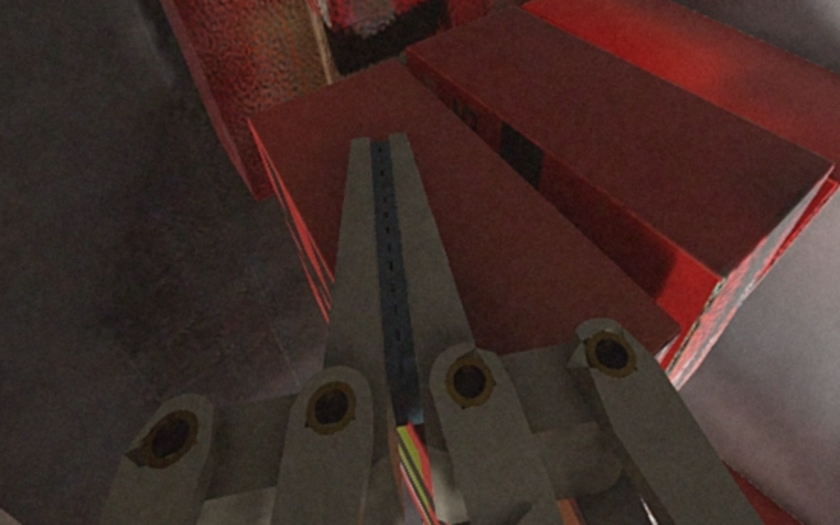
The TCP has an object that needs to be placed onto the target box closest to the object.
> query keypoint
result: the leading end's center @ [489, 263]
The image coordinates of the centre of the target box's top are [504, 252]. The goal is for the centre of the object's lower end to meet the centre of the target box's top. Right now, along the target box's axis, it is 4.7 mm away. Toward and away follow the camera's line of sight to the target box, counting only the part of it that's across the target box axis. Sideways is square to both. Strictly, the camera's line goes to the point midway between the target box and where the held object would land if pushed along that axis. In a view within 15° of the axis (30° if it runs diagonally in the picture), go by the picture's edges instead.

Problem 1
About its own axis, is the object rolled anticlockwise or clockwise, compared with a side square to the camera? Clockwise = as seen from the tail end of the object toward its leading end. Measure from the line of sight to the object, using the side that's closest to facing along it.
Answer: anticlockwise
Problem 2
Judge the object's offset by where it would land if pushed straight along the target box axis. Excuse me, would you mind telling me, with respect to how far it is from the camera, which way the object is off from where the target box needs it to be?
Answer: Too far from the camera
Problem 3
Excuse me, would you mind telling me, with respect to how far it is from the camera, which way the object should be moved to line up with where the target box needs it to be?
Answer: Nearer the camera
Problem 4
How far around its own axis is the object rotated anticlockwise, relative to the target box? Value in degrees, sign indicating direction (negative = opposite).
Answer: -2
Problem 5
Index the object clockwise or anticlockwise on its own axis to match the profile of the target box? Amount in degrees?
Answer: anticlockwise, 2°
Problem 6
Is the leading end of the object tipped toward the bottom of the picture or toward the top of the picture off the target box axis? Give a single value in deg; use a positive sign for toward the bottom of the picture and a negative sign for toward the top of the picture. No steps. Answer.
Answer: 2
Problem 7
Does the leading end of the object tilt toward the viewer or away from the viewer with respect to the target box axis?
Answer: toward
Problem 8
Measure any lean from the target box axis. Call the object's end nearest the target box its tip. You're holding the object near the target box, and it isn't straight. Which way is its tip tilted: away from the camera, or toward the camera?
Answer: toward
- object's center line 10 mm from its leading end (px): [467, 278]
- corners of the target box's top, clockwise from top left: [403, 45], [726, 280], [610, 470], [417, 241]
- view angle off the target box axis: 64°
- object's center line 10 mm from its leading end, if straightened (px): [468, 278]
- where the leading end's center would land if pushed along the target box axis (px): [499, 257]
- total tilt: 3°
